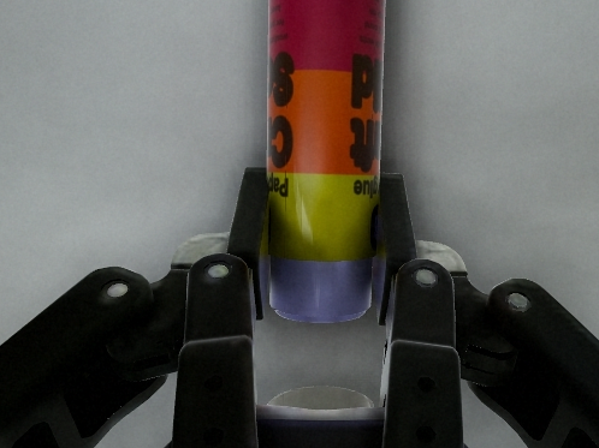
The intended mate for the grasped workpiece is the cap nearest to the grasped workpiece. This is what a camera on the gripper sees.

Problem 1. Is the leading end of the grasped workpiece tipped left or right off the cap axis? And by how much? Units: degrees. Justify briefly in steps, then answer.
Leading end at (320, 311)
50 mm back along its center line: (324, 122)
If it were straight, that would be at (322, 122)
The difference has a component of 2.6 px right
At about 3.89 px/mm, that's 2.6 / 3.89 = 0.7 mm
Its rear end leans asin(0.7 / 50) = 1° that way, so its leading end points left
Answer: left, 1°
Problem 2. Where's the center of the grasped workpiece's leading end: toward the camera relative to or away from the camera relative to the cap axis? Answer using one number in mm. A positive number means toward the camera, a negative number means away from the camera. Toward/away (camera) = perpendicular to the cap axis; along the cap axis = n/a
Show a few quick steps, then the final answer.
Leading end at (320, 311), cap at (320, 405)
Gap along the axis ≈ 25.6 mm
Pushed straight in, it lands at (319, 403)
Its miss has a component of 2.9 px away from the camera
Scale that way ≈ 1.51 px/mm
Offset = 2.9 / 1.51 = 1.9 mm
Answer: -1.9
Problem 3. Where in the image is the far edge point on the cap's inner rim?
(320, 386)
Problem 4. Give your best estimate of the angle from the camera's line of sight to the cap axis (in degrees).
67°
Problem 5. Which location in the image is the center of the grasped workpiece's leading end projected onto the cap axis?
(321, 313)
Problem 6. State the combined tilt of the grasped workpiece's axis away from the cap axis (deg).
1°
